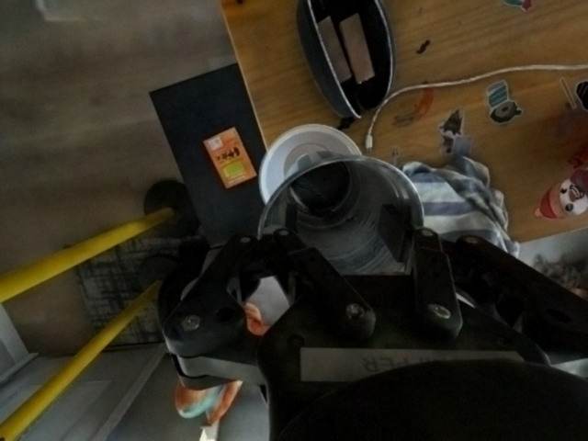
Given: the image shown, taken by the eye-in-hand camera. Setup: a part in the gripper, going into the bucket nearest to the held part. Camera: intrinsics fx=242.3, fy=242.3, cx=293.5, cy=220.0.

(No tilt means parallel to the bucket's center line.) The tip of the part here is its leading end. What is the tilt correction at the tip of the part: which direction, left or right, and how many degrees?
Right, 3°
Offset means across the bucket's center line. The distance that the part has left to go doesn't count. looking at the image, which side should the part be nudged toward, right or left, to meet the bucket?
left
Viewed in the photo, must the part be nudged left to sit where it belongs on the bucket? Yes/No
Yes
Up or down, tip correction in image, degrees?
Down 8°
